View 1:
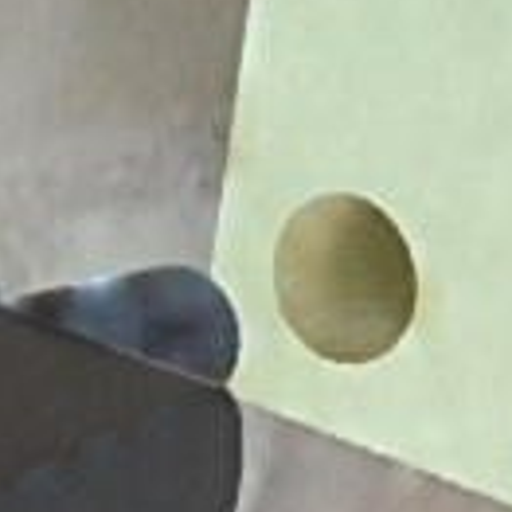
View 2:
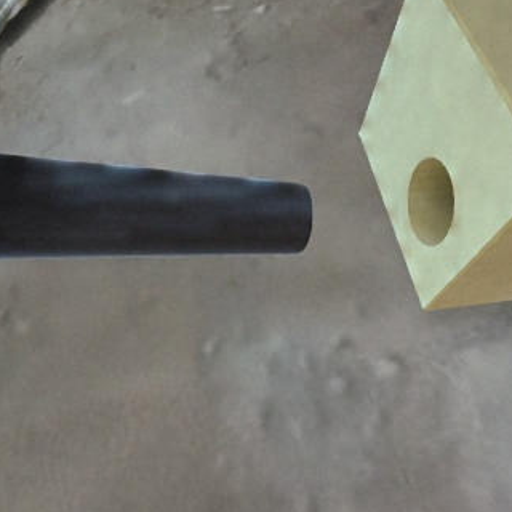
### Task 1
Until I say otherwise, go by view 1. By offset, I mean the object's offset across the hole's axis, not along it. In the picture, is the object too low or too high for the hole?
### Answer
It's too low in the picture.

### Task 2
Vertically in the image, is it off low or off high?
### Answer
Low

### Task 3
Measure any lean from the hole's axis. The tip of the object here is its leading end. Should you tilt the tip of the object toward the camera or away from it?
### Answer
toward

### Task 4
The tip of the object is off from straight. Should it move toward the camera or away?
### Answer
toward
